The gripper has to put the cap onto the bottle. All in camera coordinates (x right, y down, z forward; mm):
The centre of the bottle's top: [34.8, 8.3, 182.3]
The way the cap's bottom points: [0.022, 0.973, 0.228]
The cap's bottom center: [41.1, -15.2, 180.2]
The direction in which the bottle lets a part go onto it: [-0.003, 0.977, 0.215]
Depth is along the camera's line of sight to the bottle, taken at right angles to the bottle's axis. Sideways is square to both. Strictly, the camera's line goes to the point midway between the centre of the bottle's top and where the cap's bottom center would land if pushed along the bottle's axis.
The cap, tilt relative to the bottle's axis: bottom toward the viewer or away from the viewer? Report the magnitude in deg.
away, 1 degree
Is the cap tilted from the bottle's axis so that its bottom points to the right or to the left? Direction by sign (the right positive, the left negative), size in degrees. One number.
1
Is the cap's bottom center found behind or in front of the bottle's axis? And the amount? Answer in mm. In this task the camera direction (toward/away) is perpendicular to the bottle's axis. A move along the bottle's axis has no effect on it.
behind, 4.2 mm
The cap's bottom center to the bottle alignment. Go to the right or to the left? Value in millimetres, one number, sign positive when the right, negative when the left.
-5.5
